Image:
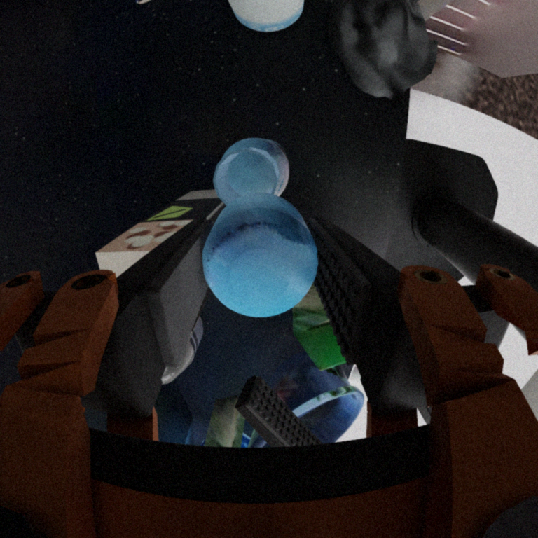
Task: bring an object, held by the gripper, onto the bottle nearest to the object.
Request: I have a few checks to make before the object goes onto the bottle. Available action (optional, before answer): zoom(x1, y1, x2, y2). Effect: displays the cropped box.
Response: zoom(130, 80, 330, 280)
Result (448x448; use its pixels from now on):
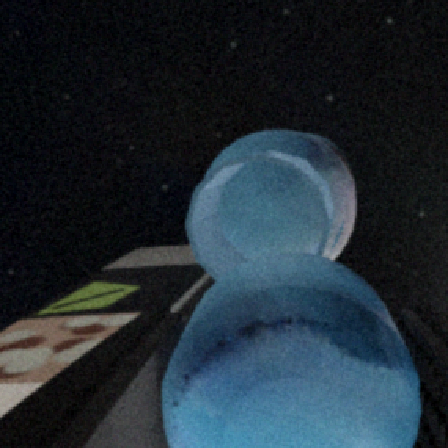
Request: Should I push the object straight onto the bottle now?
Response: No. Swing the object's rear end 5.5° left, pivoting on its leading end. Move the object 10.6 mm left and 19.3 mm up in the image. Then guide it straight on.
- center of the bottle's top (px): x=256, y=226
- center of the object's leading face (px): x=291, y=357
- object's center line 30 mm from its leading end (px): x=291, y=432
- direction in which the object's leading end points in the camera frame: [-0.03, -0.44, 0.90]
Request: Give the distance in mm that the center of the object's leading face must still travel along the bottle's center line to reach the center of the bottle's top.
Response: Unclear when looking along the axis: probably 21 to 36 mm. A side view would help.
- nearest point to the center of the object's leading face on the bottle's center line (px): x=228, y=252
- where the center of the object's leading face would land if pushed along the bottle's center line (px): x=304, y=308
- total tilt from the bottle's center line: 5.5°
